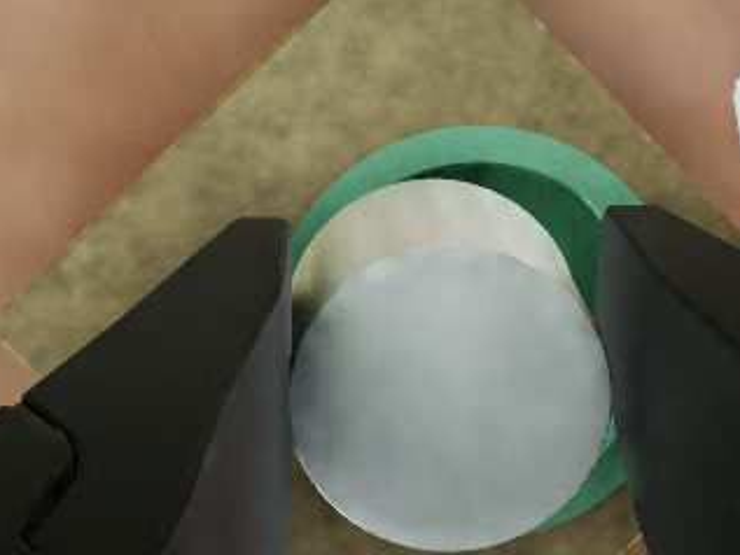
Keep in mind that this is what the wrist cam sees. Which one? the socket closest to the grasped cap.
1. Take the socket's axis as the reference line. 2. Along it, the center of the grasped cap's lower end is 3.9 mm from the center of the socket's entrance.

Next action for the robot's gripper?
Swing the grasped cap's back end 5.0 deg up in the image, pivoting on its leading end. Move the grasped cap 4.1 mm right and 2.1 mm down in the image. Then push it straight in.
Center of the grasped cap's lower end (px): [431, 319]
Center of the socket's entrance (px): [477, 335]
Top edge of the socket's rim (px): [478, 161]
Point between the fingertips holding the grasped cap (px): [435, 288]
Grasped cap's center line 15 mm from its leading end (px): [446, 385]
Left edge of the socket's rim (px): [303, 334]
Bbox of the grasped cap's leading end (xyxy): [285, 177, 576, 457]
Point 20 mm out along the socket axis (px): [506, 401]
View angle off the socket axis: 14.0 deg
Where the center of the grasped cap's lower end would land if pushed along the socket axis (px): [427, 309]
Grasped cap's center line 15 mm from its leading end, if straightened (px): [445, 366]
